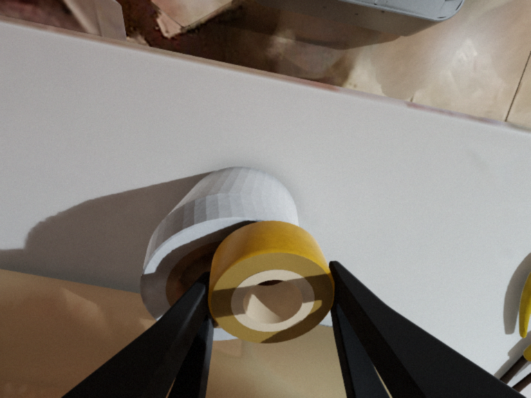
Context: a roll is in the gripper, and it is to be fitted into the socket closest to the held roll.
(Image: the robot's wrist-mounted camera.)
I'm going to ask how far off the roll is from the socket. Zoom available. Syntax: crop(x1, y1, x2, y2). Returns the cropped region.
crop(110, 108, 400, 398)
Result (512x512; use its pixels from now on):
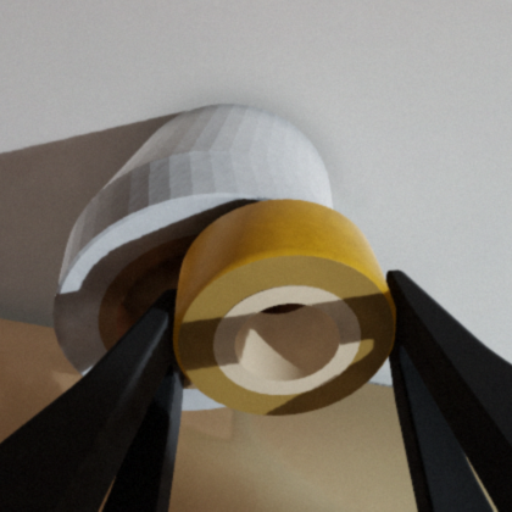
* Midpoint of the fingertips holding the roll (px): [283, 301]
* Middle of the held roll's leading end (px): [278, 279]
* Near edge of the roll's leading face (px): [267, 196]
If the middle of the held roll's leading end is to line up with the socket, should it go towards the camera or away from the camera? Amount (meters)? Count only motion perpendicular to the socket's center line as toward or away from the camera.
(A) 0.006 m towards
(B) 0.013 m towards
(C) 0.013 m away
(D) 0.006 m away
C
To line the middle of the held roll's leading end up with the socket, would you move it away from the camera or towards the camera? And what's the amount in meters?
Away, 0.013 m
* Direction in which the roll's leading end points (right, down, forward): [-0.09, -0.45, 0.89]
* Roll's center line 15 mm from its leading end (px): [285, 329]
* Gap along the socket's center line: 0.005 m
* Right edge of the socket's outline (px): [302, 299]
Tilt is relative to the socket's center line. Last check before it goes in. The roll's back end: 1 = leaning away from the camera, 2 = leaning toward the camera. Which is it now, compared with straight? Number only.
2
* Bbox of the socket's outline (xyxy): [116, 246, 303, 379]
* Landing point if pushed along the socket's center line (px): [274, 264]
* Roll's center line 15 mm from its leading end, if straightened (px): [292, 333]
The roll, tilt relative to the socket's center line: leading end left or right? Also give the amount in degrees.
Right, 5°
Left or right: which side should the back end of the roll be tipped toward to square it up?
Right
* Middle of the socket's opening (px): [212, 318]
